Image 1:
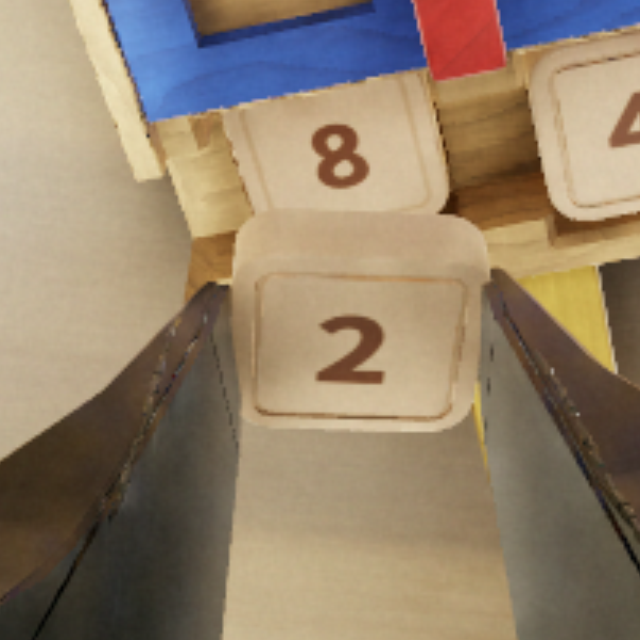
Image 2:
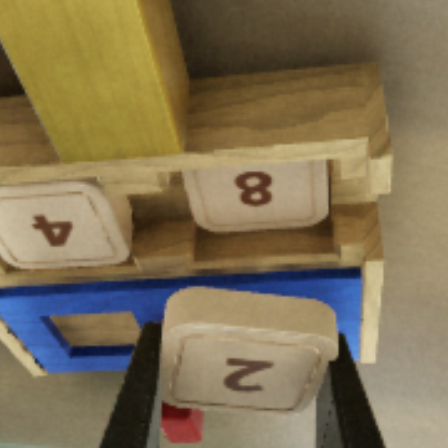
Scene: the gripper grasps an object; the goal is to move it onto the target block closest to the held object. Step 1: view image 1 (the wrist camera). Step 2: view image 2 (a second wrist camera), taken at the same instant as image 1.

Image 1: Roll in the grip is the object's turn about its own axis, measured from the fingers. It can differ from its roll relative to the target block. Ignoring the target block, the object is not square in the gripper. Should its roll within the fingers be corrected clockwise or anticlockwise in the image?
Anticlockwise
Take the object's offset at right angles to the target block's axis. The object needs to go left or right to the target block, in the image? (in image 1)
Left
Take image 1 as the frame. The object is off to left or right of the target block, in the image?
Right
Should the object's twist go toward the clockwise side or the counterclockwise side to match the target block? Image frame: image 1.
counterclockwise
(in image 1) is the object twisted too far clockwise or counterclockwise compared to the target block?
clockwise
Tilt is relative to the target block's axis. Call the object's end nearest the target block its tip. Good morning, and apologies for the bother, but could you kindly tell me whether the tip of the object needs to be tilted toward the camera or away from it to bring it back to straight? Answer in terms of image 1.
Away
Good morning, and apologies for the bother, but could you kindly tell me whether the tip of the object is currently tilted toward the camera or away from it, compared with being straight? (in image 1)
Toward
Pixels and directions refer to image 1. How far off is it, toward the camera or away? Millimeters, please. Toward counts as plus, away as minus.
+2 mm
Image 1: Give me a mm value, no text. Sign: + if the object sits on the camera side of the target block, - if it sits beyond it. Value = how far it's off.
2
